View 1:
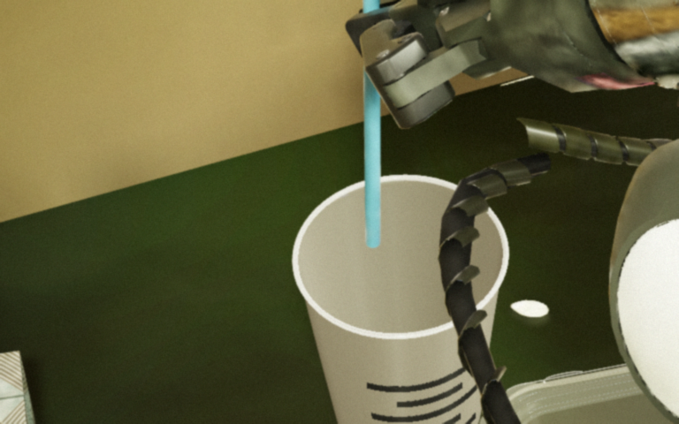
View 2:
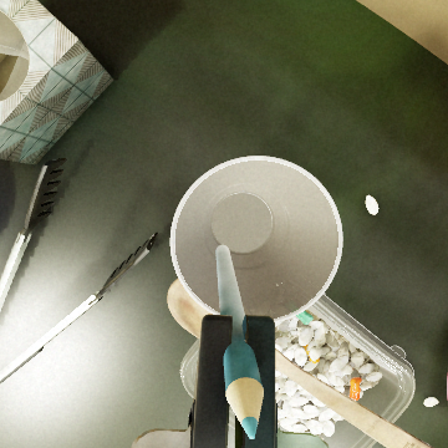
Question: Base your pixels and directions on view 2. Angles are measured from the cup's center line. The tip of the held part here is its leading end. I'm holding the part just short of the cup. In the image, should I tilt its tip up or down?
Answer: Down

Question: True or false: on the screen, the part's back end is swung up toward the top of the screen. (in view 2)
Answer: False

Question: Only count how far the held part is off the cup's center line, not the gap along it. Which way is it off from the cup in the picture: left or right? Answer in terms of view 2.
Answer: Left

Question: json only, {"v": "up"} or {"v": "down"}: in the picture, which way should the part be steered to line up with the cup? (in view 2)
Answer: {"v": "up"}
